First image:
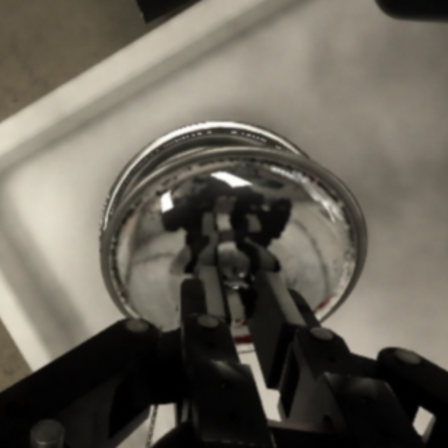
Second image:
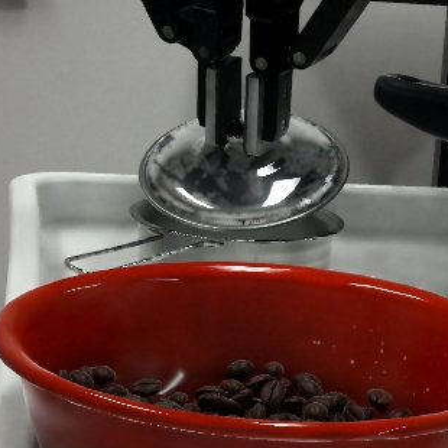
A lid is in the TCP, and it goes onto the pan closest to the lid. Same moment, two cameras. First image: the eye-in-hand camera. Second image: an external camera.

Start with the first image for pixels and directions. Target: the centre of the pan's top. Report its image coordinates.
(215, 243)

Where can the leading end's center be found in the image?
(228, 263)

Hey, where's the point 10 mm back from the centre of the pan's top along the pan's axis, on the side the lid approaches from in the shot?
(217, 248)

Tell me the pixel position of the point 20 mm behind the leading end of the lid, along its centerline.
(234, 299)

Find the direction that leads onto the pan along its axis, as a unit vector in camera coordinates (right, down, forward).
[0.14, -0.20, 0.97]

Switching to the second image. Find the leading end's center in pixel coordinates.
(243, 170)

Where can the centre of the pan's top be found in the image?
(236, 215)

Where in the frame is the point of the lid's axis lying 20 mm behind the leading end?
(241, 133)

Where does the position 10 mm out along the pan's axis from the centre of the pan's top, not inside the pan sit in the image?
(238, 193)

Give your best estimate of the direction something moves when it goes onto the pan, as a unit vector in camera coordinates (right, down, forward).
[-0.07, 0.97, 0.23]

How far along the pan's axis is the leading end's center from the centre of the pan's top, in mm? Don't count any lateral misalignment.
21.8 mm

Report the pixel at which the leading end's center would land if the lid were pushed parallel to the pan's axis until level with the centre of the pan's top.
(240, 217)

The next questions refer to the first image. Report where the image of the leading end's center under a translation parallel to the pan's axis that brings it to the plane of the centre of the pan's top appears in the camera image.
(223, 251)

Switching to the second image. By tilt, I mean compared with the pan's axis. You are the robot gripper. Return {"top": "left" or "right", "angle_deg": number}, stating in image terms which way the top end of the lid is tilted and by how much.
{"top": "left", "angle_deg": 6}

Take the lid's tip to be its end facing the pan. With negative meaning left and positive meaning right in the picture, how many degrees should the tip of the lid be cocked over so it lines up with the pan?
-6°

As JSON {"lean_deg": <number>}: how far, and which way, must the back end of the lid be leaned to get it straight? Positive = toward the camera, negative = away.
{"lean_deg": -24}

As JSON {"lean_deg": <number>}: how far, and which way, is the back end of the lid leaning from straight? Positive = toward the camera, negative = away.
{"lean_deg": 24}

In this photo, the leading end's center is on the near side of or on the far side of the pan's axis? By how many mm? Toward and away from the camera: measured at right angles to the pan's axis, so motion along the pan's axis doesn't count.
near side, 4.3 mm
